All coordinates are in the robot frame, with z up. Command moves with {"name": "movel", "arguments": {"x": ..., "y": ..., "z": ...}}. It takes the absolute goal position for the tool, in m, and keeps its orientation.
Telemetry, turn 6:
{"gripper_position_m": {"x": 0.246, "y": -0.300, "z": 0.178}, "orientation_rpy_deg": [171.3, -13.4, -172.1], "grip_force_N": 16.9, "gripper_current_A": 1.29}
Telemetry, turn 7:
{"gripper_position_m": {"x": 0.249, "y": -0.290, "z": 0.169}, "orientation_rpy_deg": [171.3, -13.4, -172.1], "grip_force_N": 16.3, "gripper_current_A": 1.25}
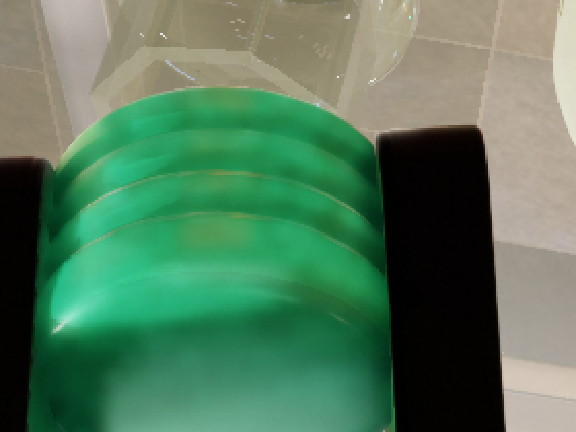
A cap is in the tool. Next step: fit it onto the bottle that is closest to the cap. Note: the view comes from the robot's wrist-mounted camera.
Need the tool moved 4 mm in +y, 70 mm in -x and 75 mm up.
{"name": "movel", "arguments": {"x": 0.179, "y": -0.286, "z": 0.244}}
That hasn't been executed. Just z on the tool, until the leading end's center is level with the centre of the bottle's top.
{"name": "movel", "arguments": {"x": 0.249, "y": -0.290, "z": 0.163}}
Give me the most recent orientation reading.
[171.3, -13.4, -172.1]
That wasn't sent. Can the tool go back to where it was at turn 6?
{"name": "movel", "arguments": {"x": 0.246, "y": -0.300, "z": 0.178}}
